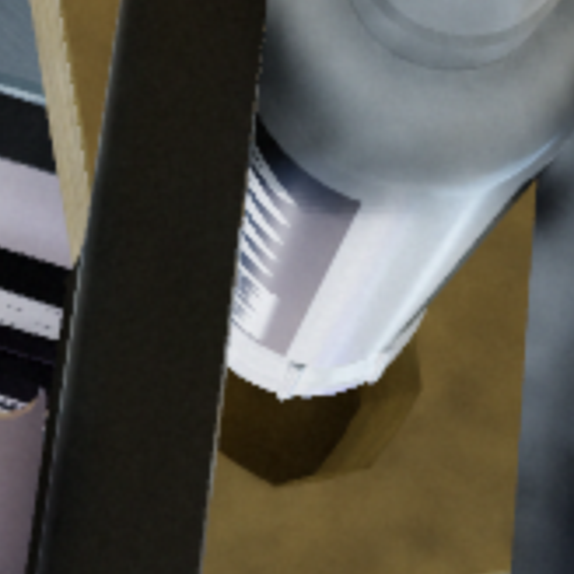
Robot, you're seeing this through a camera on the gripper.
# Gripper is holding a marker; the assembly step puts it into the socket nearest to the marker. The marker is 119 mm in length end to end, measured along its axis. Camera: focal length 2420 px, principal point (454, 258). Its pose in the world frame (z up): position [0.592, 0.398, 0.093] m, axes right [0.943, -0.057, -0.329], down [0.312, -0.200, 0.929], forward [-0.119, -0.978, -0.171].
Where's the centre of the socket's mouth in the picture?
(301, 363)
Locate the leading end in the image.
(306, 280)
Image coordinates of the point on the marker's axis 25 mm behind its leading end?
(330, 228)
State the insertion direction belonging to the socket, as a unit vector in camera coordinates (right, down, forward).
[-0.21, 0.10, 0.97]
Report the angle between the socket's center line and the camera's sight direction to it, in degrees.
9
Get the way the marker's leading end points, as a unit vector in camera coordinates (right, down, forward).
[-0.13, 0.15, 0.98]
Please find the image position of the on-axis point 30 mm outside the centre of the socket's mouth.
(354, 340)
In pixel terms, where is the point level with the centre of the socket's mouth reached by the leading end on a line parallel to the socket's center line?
(249, 315)
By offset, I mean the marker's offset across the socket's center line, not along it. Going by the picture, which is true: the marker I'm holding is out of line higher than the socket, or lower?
higher
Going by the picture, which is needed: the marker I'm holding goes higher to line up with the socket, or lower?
lower
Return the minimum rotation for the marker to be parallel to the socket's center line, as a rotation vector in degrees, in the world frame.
[1, 0, -5]
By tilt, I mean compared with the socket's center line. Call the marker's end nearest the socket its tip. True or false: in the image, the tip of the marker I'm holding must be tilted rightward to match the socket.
False
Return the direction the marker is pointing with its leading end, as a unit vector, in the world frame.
[-0.19, -0.98, 0.02]
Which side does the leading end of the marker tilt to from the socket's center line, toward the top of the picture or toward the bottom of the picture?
Down
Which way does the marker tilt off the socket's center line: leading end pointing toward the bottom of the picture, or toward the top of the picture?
Down
